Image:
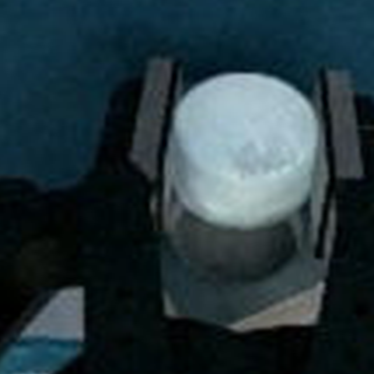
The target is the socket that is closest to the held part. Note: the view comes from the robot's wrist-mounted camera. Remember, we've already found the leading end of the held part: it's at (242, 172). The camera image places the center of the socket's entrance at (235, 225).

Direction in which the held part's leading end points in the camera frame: [-0.01, 0.70, 0.71]
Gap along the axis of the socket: 21.9 mm
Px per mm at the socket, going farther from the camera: 3.6
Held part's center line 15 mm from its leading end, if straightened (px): (246, 130)
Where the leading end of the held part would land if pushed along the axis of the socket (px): (236, 225)
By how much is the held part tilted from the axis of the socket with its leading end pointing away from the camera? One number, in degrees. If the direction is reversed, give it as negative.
-4
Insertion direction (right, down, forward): [-0.02, 0.64, 0.77]
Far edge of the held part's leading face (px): (247, 121)
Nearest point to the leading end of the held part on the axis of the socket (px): (241, 172)
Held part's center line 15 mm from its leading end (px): (245, 126)
